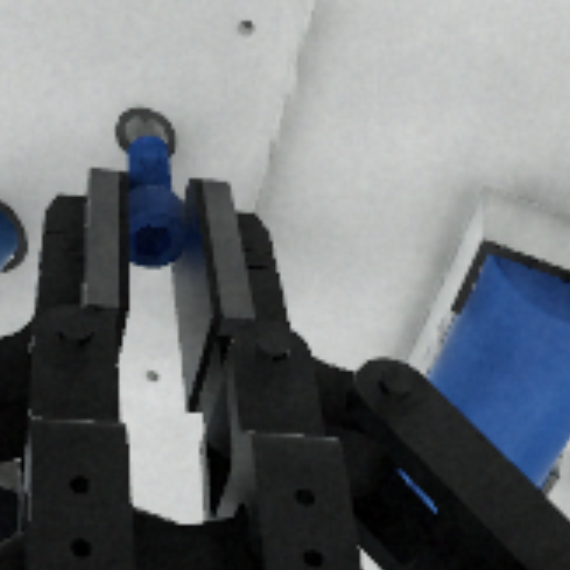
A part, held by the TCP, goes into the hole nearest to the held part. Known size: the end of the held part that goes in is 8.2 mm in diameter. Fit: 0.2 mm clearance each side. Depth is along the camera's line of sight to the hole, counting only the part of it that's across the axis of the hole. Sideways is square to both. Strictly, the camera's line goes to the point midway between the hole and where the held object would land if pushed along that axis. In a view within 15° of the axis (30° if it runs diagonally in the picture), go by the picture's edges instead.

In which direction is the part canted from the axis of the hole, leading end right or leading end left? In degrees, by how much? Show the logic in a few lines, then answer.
Leading end at (148, 151)
20 mm back along its center line: (150, 211)
If it were straight, that would be at (114, 202)
The difference has a component of 34.8 px right
At about 5.52 px/mm, that's 34.8 / 5.52 = 6.3 mm
Its rear end leans asin(6.3 / 20) = 18° that way, so its leading end points left
Answer: left, 18 deg

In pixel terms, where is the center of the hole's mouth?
(145, 136)

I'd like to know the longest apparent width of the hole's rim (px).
44 px

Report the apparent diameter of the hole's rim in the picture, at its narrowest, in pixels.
37 px

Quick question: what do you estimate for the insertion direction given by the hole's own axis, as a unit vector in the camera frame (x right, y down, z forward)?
[0.32, -0.53, 0.79]

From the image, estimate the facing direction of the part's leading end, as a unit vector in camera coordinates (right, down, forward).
[0.00, -0.62, 0.79]

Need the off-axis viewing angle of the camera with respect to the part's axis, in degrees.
33 deg

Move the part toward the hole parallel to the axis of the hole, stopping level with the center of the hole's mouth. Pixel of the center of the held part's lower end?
(154, 141)
